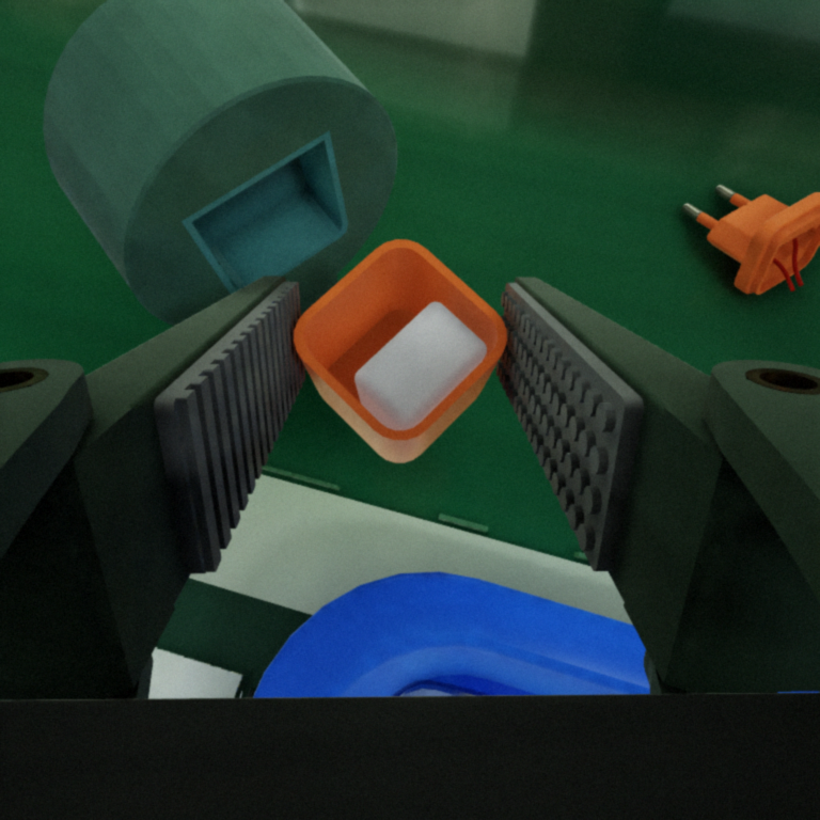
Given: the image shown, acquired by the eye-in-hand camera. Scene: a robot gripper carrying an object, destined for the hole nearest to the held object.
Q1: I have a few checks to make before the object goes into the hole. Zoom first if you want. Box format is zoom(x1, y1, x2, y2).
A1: zoom(120, 80, 570, 530)
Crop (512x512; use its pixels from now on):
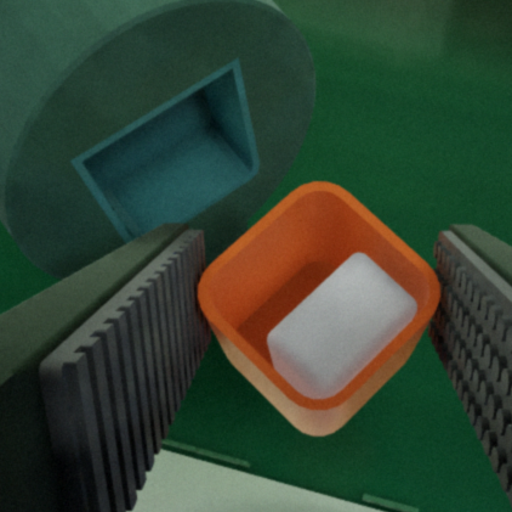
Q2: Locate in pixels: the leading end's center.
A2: [260, 264]
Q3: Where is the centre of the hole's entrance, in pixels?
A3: [180, 167]
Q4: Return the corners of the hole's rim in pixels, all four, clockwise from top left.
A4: [81, 161], [232, 68], [255, 172], [138, 248]
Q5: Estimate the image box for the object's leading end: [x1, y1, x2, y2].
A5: [192, 176, 310, 336]
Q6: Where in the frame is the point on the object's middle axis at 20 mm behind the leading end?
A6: [332, 334]
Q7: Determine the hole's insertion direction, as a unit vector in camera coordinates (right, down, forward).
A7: [-0.61, -0.76, 0.23]
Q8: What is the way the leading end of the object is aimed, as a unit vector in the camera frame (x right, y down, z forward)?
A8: [-0.71, -0.69, 0.15]
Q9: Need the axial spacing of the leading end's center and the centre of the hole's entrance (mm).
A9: 31 mm
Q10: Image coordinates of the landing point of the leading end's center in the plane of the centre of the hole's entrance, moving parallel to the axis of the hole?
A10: [175, 159]
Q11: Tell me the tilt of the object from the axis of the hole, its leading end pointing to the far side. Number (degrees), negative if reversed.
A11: -5
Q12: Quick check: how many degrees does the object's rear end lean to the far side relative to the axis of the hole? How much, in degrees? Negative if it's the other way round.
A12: 5
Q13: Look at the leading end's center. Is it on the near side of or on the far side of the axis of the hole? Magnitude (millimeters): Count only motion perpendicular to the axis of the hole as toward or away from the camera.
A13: Near side, 3 mm
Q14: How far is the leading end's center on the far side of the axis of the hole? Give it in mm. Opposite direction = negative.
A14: -3
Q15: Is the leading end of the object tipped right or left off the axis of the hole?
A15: Left
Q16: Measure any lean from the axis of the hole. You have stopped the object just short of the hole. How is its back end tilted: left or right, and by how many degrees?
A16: Right, 7°
